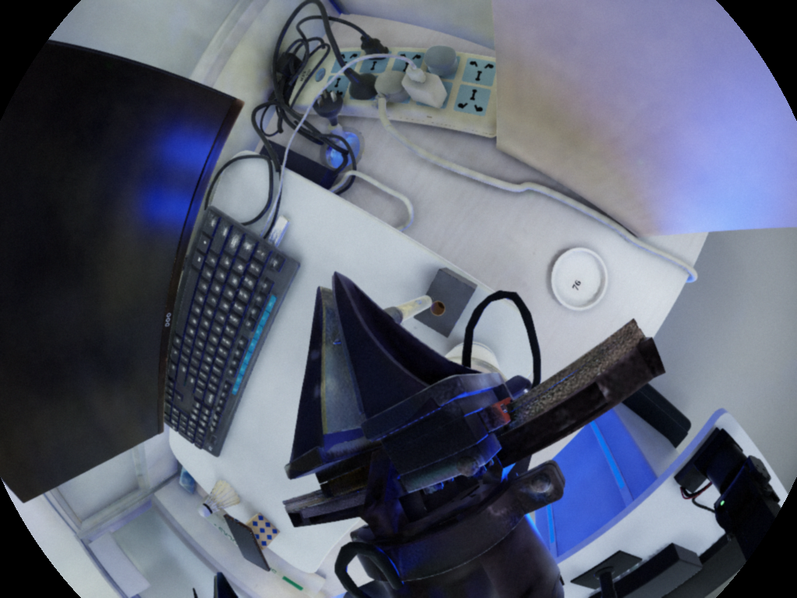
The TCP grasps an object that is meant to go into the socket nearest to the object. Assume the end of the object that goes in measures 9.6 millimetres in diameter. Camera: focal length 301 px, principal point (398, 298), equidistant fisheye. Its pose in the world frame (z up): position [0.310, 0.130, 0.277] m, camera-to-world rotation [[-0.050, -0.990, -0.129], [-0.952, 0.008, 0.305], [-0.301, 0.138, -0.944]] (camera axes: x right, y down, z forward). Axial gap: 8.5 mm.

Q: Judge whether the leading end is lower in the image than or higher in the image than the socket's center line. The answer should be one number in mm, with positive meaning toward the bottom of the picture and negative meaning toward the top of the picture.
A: -7.7

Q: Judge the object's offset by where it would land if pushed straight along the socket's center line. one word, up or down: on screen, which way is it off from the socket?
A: up

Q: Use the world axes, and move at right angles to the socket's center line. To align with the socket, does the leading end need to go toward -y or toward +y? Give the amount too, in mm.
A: -y, 4.7 mm

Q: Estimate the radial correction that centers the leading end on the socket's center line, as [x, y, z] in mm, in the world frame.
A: [-8.0, -4.7, 0.0]

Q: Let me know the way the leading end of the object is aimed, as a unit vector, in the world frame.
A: [-0.03, -0.04, -1.00]

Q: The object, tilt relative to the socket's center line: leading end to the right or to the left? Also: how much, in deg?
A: Right, 3°

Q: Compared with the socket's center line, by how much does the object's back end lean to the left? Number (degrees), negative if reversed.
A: +3

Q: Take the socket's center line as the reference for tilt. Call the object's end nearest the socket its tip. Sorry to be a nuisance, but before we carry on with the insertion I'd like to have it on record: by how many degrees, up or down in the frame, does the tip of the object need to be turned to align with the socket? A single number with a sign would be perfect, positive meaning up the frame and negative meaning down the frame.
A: +2°

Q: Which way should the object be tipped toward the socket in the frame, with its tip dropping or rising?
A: rising

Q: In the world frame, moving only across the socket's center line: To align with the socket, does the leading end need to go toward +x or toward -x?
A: -x
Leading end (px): (429, 300)
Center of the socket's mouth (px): (437, 308)
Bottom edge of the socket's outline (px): (437, 315)
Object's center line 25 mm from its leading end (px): (420, 304)
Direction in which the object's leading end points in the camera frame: [0.34, -0.11, 0.93]
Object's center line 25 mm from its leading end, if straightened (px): (422, 305)
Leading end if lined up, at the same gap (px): (435, 310)
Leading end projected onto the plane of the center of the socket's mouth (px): (431, 298)
